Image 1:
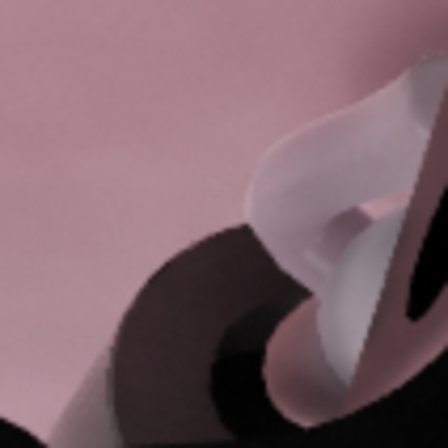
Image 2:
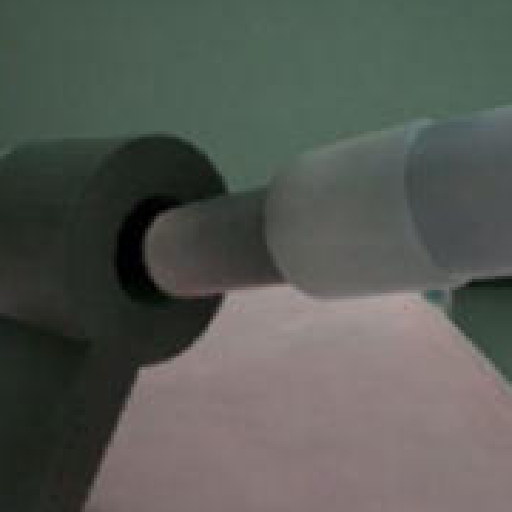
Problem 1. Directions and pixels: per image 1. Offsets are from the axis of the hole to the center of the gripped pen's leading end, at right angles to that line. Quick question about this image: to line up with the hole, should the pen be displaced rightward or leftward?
It should be displaced leftward.
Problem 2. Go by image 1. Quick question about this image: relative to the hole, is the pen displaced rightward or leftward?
It's displaced rightward.
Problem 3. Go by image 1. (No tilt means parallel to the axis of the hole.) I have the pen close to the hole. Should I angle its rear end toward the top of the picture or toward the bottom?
Top
